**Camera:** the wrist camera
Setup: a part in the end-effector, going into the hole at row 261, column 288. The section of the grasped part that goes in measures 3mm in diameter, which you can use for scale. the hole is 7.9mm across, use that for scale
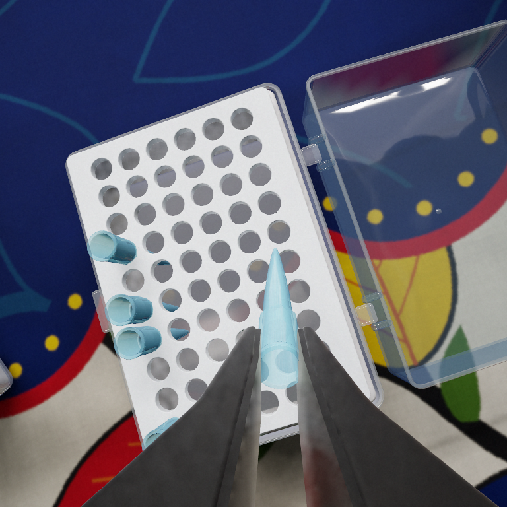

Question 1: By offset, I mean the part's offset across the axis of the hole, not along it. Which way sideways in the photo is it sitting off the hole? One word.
left

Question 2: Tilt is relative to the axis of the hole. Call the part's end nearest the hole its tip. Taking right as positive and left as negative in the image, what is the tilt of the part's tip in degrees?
-5°

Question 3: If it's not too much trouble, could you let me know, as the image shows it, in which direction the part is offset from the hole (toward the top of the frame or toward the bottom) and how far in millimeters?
Toward the top of the frame, 3.1 mm

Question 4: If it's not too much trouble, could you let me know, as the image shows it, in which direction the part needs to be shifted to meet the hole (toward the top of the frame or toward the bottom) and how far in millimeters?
Toward the bottom of the frame, 3.1 mm

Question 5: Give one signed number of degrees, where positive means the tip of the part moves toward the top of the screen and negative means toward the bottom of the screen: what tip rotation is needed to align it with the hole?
-25
